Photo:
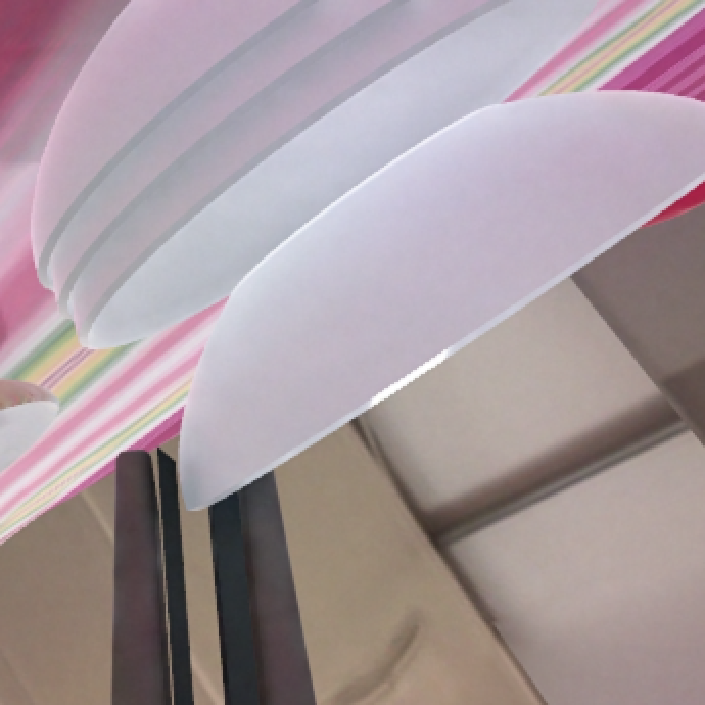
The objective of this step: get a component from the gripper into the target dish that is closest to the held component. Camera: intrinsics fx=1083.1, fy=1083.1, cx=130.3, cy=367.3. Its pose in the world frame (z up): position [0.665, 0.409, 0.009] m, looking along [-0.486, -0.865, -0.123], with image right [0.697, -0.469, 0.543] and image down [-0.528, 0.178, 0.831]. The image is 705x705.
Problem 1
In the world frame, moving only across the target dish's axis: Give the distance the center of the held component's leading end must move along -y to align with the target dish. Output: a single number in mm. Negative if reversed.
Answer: 4
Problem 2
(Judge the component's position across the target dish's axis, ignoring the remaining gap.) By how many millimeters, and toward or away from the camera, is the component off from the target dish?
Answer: 4 mm toward the camera.
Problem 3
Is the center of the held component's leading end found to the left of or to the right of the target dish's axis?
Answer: Right
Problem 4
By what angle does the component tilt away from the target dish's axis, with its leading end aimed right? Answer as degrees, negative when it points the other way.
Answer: -1
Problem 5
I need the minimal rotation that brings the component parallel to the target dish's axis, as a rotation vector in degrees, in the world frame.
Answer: [-1, 0, 0]
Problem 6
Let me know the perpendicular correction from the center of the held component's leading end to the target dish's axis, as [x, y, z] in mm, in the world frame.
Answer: [-1.8, -3.9, 0.0]
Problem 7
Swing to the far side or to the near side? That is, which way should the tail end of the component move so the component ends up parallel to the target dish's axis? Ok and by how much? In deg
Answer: 1° to the near side
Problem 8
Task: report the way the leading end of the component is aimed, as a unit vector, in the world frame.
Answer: [-0.01, 0.02, -1.00]
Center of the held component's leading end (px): (360, 207)
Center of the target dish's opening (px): (335, 181)
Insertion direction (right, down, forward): [-0.54, -0.83, 0.12]
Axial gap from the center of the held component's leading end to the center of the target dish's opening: 5 mm
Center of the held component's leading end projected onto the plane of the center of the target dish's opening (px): (336, 173)
